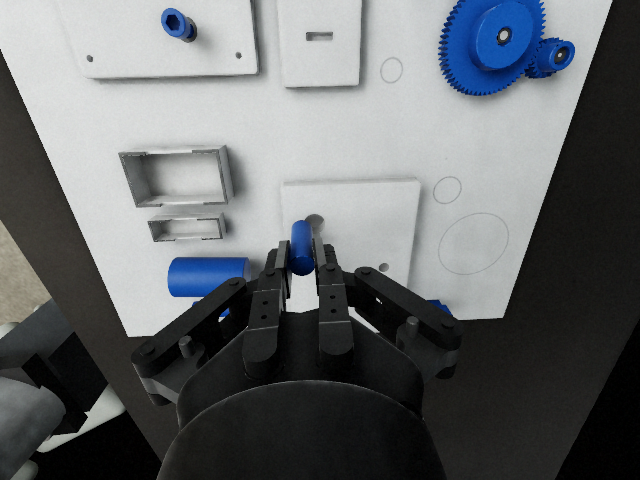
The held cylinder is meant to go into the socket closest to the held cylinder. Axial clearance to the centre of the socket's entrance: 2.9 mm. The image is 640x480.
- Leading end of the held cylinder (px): (301, 229)
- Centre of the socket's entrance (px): (314, 224)
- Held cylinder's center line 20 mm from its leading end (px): (301, 242)
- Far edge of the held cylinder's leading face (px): (302, 237)
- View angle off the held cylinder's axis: 29 degrees
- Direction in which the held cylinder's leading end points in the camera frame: [-0.06, -0.52, 0.85]
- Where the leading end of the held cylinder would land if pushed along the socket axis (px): (301, 227)
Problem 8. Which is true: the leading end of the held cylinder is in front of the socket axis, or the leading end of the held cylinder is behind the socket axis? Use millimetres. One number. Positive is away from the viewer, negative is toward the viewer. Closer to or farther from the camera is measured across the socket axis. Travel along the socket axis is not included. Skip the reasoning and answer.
3
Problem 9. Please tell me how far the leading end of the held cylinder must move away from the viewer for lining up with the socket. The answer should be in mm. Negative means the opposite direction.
-3
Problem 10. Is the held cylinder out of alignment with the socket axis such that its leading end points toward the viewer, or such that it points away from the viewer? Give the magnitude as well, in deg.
4 degrees toward
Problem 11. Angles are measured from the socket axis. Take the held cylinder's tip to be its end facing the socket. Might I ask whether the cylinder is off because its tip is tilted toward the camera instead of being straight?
Yes
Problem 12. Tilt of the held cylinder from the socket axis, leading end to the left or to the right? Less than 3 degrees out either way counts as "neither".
neither
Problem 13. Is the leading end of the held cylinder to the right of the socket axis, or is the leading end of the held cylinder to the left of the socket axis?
Left
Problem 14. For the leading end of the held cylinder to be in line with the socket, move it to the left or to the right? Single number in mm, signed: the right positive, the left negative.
10
